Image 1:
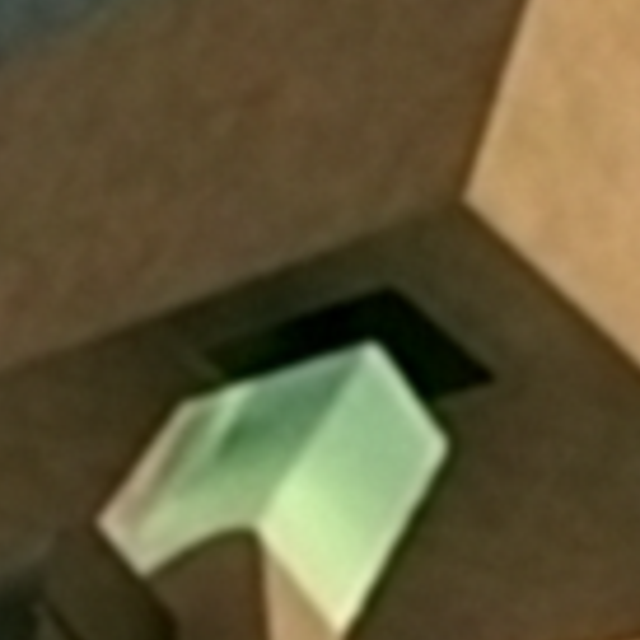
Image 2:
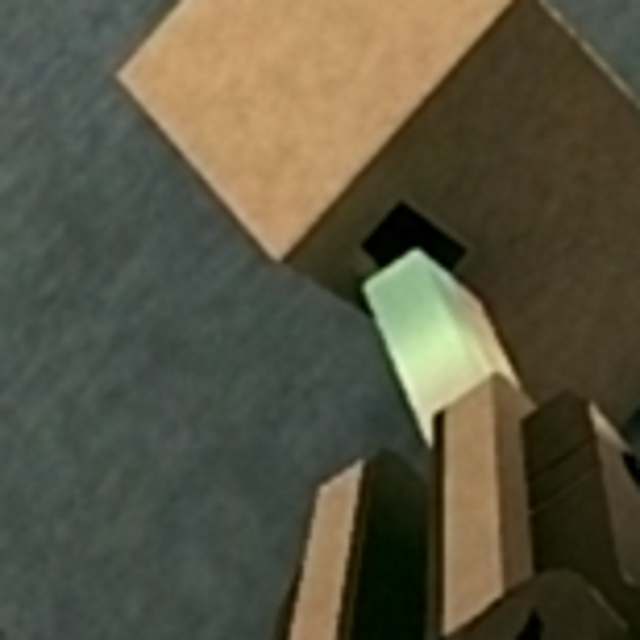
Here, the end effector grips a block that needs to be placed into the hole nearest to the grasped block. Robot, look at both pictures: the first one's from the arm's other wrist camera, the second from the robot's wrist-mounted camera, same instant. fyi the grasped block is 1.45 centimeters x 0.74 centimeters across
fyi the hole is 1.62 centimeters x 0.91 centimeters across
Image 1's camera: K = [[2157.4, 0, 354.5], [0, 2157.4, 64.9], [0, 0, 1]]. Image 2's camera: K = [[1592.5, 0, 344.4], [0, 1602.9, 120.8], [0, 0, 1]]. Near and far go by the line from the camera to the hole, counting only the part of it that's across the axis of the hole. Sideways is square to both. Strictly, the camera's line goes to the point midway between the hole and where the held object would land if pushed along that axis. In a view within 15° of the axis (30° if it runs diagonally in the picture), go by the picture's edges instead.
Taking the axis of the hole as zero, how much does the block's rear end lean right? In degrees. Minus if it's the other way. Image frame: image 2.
-15.5
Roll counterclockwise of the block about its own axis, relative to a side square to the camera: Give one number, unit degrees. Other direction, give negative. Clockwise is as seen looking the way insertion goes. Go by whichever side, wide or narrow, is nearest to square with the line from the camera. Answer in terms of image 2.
15.9
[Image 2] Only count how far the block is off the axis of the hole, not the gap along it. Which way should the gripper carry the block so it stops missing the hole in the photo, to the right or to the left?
It should carry it to the right.
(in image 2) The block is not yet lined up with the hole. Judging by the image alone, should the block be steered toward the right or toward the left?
Toward the right
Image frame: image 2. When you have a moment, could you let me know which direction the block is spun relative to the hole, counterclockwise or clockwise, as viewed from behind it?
Clockwise
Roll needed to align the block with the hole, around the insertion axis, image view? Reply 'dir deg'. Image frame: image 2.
ccw 2.9
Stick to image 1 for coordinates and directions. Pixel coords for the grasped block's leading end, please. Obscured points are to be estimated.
(313, 422)
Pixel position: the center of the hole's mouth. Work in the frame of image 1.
(344, 366)
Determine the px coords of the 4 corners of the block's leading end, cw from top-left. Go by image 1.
(181, 401), (376, 337), (452, 445), (254, 501)
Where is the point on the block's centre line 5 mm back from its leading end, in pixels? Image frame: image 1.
(274, 482)
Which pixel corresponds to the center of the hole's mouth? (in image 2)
(409, 256)
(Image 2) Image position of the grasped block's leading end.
(421, 292)
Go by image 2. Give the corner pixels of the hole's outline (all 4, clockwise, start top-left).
(400, 199), (469, 250), (417, 308), (344, 262)
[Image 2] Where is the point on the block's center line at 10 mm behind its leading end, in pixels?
(453, 364)
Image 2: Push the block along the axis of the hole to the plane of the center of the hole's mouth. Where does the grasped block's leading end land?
(394, 263)
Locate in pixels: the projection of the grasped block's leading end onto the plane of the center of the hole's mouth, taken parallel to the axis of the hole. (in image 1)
(340, 344)
